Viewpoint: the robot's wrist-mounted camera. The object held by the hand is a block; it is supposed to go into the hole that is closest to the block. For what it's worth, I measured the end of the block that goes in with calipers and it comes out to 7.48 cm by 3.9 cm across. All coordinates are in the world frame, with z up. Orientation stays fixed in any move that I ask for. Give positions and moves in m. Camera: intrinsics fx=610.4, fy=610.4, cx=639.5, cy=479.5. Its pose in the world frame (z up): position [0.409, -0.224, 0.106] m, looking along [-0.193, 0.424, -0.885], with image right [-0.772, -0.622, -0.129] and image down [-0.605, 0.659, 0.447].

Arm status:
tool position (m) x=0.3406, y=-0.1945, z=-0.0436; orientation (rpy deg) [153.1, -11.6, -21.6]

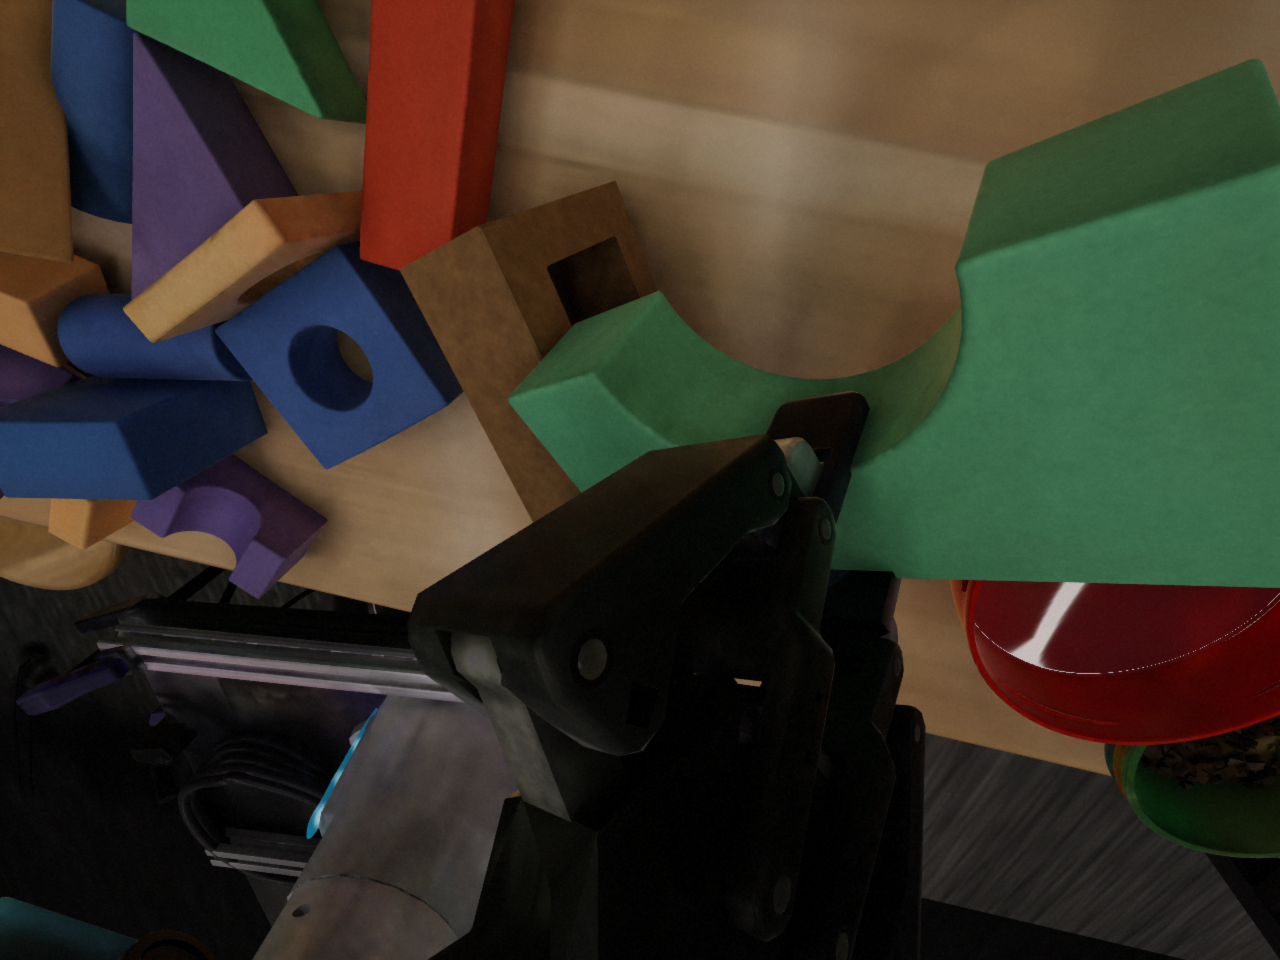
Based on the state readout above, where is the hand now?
x=0.3406, y=-0.1945, z=-0.0436
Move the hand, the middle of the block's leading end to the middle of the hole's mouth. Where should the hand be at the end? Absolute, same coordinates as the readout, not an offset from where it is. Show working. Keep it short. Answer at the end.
Now at x=0.3406, y=-0.1945, z=-0.0436
Move by x=0.0132, y=-0.0183, z=-0.0325
x: 0.3406 + 0.0132 = 0.3538
y: -0.1945 - 0.0183 = -0.2128
z: -0.0436 - 0.0325 = -0.0761
Answer: x=0.3538, y=-0.2128, z=-0.0761
